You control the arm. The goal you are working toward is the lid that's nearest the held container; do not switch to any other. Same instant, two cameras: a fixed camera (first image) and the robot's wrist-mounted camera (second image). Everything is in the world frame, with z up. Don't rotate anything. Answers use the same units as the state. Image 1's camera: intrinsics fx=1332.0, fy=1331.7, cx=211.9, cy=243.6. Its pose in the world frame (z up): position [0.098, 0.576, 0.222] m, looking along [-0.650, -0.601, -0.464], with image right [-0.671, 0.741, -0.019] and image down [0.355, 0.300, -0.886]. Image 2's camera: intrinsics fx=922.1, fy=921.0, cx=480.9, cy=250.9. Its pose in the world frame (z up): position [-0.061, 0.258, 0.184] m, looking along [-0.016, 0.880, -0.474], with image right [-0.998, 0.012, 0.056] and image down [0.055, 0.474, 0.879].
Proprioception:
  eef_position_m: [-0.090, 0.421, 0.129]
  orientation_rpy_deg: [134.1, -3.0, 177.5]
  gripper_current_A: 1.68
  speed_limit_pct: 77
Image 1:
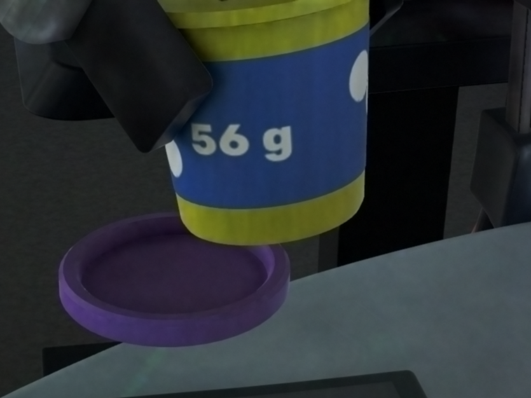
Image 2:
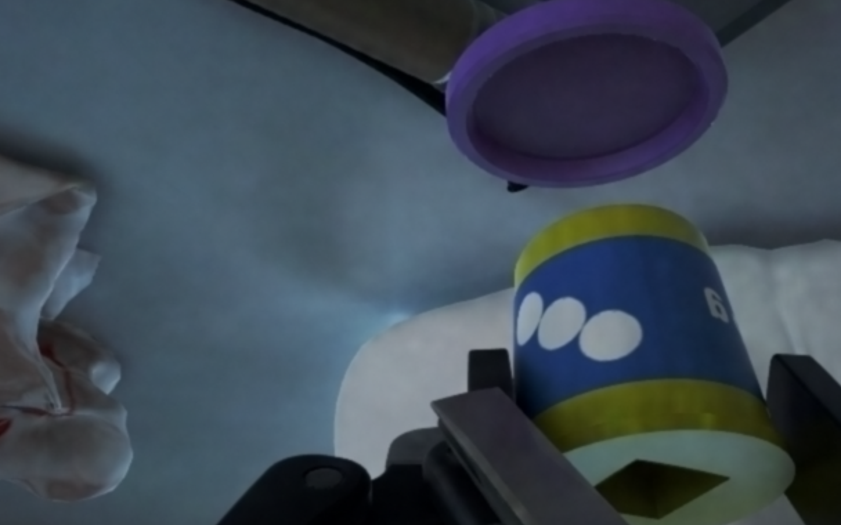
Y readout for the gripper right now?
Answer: 0.421 m

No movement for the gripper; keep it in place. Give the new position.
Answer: [-0.090, 0.421, 0.129]

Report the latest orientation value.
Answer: [134.1, -3.0, 177.5]

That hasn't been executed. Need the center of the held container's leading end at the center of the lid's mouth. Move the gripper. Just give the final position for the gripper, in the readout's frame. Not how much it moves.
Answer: [-0.085, 0.397, 0.111]
